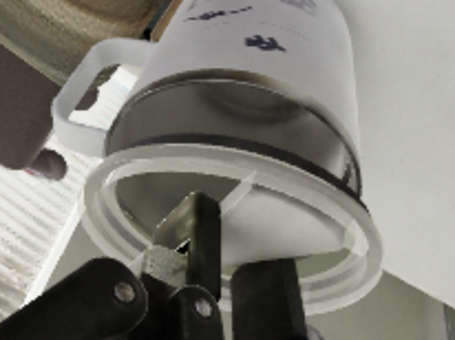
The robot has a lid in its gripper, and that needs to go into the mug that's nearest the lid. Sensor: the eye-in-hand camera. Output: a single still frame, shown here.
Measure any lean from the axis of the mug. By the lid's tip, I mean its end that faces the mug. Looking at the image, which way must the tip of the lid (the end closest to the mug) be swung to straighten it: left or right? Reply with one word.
left
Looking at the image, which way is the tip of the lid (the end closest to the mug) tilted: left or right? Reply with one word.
right
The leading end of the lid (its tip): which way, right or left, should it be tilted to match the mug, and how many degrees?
Left, 2°
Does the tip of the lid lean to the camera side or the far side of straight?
It leans to the camera side, by 10°.
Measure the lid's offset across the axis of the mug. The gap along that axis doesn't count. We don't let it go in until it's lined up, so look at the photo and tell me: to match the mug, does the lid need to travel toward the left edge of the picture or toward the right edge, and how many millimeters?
Toward the left edge, 4.0 mm
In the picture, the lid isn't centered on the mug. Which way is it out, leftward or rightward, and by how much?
Rightward, 4.0 mm
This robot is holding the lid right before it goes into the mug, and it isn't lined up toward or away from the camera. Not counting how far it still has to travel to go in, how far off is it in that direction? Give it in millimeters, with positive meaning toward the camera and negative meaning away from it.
+5.4 mm
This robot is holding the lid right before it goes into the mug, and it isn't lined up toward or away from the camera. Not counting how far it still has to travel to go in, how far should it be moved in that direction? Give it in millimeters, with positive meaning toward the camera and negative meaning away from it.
-5.4 mm
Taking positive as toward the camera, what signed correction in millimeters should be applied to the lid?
-5.4 mm
